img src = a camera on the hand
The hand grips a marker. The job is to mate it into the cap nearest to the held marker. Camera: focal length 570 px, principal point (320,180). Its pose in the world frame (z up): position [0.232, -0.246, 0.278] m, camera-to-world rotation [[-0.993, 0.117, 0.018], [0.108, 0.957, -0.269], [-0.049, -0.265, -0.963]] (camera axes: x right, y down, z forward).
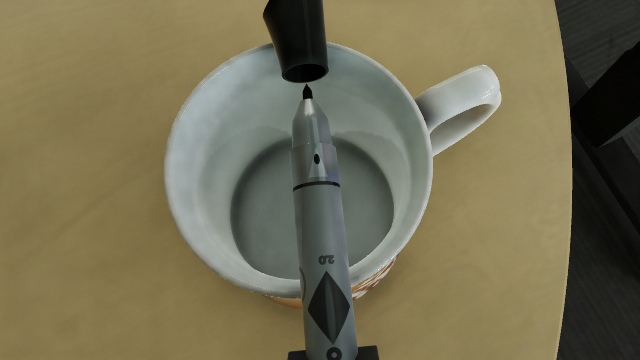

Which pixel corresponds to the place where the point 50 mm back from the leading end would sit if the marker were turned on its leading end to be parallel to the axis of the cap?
(322,230)

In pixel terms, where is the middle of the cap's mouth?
(305,73)

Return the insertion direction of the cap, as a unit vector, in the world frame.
[0.00, -1.00, 0.01]

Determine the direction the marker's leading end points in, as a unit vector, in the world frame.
[-0.02, -1.00, -0.01]

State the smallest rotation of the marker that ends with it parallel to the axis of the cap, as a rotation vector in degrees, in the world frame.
[-1, 0, 1]

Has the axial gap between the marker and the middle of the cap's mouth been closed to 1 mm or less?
no

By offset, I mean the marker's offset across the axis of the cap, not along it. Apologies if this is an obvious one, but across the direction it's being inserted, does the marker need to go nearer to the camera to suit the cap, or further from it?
further

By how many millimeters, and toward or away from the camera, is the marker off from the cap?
1.6 mm toward the camera.

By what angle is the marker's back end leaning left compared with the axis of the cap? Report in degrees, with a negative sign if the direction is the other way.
+1

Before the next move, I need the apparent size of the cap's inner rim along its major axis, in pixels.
41 px

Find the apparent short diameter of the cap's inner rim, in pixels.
18 px

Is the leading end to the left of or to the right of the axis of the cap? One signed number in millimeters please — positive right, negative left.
0.0

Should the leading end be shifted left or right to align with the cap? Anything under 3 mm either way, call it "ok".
ok

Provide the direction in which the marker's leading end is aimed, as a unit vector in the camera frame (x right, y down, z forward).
[-0.09, -0.95, 0.28]

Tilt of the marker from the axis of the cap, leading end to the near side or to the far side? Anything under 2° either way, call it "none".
none

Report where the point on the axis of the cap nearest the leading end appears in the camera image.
(306,85)

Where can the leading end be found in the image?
(306,83)

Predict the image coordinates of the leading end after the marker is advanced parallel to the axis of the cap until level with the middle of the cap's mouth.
(305,71)
